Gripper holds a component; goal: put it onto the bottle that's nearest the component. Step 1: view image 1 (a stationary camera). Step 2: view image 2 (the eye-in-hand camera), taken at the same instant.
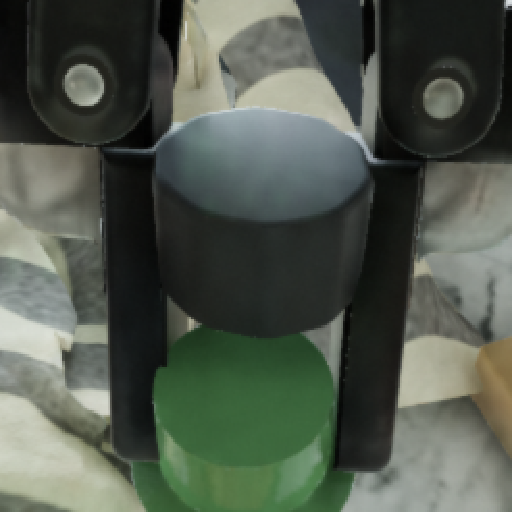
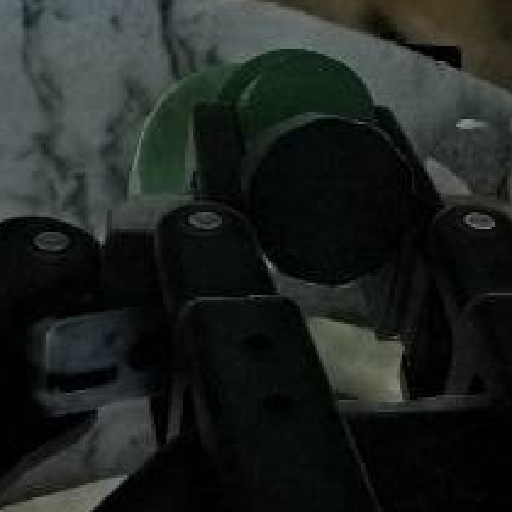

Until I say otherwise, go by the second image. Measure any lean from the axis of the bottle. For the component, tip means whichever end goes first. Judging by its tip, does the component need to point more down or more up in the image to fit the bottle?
down

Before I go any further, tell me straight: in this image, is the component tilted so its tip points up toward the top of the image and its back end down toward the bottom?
Yes
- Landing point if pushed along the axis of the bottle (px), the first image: (258, 305)
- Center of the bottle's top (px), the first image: (243, 386)
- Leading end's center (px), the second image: (312, 192)
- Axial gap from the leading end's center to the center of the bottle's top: 6.3 mm
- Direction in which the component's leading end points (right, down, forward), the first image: [-0.04, 0.73, 0.68]
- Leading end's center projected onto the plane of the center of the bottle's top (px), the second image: (304, 194)
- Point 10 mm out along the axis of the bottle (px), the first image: (243, 333)

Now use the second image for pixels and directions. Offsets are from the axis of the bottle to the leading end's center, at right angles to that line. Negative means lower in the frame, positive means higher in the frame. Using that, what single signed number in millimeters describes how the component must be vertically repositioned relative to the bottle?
+11.3 mm

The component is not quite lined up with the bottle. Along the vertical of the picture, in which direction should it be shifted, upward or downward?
Upward
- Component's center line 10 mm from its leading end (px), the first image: (262, 198)
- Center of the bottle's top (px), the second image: (311, 119)
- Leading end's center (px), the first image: (259, 271)
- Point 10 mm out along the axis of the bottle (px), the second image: (325, 109)

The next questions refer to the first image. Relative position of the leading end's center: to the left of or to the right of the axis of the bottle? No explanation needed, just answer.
Right

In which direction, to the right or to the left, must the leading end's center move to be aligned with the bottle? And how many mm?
Left, 1.6 mm
